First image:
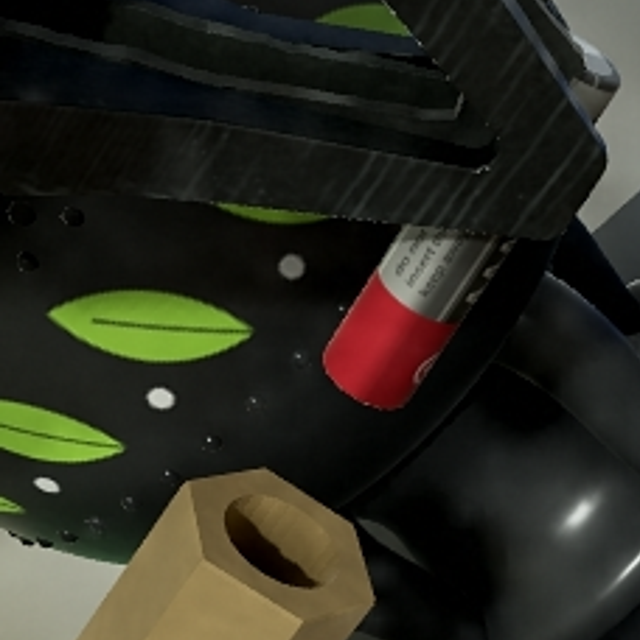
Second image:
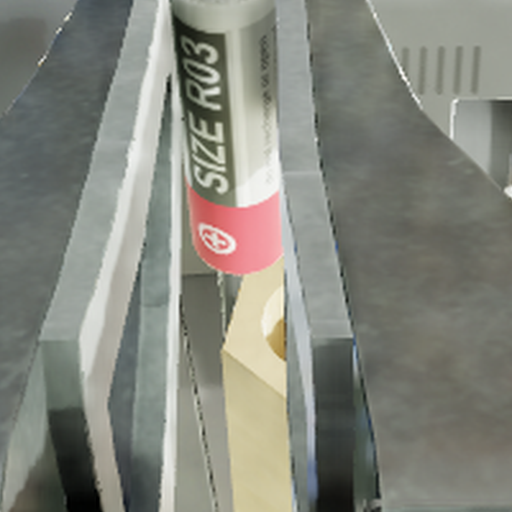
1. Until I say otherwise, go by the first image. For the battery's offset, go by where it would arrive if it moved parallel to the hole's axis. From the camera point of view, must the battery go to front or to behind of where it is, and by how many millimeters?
To front, 8.0 mm
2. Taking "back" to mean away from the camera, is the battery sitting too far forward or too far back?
too far back
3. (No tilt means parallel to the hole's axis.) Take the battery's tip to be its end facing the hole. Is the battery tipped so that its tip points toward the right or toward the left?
Its tip points toward the right.
